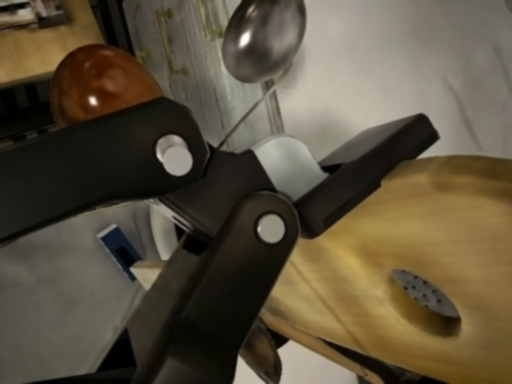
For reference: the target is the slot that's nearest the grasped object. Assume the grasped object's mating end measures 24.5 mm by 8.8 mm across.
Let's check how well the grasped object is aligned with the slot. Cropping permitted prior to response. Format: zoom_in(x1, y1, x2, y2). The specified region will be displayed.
zoom_in(80, 200, 180, 300)
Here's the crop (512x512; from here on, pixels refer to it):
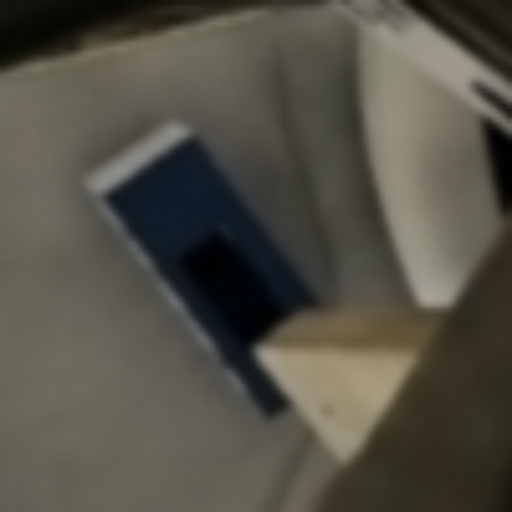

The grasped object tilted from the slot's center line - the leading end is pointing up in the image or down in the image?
down

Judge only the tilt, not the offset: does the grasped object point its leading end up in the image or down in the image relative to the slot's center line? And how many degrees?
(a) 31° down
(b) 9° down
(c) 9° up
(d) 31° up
b

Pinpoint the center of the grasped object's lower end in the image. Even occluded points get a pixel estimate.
[319, 390]

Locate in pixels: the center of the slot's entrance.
[239, 294]

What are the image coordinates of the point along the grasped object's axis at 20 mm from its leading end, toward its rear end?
[354, 390]

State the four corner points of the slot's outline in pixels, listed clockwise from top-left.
[176, 259], [224, 225], [301, 328], [254, 363]

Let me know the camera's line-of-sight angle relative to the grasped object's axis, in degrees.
14°

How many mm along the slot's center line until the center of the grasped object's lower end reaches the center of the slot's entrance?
Hard to tell when looking along the axis: roughly 115 to 161 mm. A side view would help.

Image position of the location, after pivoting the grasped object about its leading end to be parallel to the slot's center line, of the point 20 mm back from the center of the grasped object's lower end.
[345, 414]
